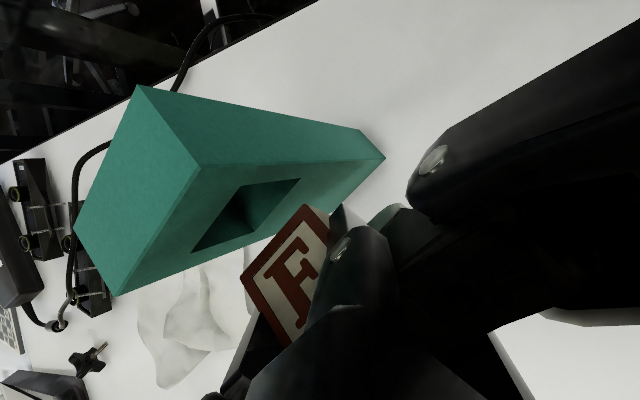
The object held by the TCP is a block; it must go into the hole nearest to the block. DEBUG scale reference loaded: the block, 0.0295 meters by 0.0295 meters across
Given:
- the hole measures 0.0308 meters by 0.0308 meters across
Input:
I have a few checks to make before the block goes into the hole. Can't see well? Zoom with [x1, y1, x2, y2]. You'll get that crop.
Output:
[110, 110, 400, 400]
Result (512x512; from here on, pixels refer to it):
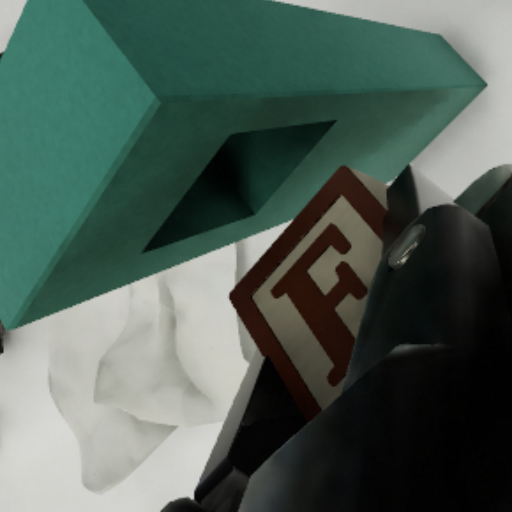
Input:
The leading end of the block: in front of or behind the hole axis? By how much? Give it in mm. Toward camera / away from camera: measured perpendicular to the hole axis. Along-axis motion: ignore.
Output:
2 mm behind
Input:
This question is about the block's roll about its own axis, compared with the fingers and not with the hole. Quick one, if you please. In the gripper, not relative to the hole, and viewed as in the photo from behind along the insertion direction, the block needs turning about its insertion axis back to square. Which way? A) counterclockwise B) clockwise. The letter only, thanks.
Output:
A
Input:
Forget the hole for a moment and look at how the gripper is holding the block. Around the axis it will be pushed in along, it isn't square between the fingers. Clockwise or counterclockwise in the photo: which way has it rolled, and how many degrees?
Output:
clockwise, 2 degrees
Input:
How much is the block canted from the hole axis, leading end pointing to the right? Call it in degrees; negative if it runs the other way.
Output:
+1
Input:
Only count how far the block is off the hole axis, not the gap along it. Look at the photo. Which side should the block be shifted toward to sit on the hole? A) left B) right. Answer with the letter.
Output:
A
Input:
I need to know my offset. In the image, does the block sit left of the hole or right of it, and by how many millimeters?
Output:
Right of it, 6 mm
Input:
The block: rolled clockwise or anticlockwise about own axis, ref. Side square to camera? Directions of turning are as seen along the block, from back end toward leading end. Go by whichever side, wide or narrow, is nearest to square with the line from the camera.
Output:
anticlockwise
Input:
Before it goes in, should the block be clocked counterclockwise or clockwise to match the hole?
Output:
counterclockwise
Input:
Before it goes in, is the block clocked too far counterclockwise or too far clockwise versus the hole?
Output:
clockwise
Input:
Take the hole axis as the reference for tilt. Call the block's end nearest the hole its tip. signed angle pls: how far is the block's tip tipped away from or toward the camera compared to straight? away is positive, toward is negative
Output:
+19°
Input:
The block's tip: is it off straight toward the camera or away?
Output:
Away, by 19°.
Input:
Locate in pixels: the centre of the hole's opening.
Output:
(245, 182)
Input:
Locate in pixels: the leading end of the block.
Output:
(332, 242)
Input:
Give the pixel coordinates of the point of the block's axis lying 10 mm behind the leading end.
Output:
(364, 282)
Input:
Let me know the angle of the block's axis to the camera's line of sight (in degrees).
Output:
63
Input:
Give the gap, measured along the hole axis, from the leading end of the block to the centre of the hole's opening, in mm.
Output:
19
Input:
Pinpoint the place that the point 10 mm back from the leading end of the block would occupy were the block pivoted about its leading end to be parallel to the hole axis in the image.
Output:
(367, 285)
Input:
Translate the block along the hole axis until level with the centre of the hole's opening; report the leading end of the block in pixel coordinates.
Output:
(271, 166)
